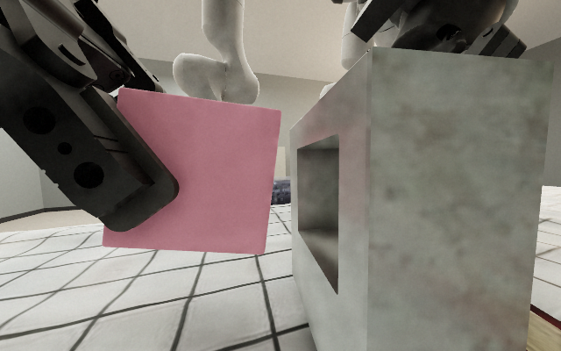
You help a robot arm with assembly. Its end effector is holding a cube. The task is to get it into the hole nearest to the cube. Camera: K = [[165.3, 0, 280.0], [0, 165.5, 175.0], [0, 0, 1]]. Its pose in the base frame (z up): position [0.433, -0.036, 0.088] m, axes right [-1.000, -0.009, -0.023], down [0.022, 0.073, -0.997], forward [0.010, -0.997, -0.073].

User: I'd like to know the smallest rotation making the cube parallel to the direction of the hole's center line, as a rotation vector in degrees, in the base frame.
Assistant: [-1, 9, 2]
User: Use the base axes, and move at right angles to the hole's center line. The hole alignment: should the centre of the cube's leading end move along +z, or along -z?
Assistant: -z
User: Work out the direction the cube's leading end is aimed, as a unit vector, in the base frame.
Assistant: [-0.98, -0.12, -0.15]
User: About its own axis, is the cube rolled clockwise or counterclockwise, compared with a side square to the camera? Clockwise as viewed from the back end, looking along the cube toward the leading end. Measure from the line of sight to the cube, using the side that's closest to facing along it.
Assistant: Clockwise
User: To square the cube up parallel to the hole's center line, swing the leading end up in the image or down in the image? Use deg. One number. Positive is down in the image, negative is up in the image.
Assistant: -9
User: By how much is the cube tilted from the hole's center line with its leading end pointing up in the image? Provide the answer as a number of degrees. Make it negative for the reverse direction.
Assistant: -9
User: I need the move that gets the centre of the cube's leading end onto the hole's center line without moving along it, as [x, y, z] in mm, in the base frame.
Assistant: [-1.0, 6.2, -9.8]
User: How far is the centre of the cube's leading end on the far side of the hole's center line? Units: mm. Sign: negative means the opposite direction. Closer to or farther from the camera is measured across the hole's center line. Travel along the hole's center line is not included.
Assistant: 4.6
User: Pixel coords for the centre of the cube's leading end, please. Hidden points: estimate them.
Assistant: (269, 179)
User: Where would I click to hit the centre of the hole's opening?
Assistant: (311, 200)
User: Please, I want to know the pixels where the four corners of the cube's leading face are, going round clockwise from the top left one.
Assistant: (283, 109), (264, 257), (262, 216), (272, 138)
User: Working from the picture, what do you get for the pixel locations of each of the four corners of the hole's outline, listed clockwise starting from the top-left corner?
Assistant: (296, 148), (339, 133), (338, 297), (298, 231)
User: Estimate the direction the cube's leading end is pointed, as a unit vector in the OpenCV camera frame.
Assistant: [0.99, 0.12, 0.12]
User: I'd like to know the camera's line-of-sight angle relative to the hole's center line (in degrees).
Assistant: 72°
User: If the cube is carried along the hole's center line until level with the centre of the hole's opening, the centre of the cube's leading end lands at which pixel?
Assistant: (306, 178)
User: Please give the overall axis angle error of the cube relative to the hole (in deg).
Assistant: 9°
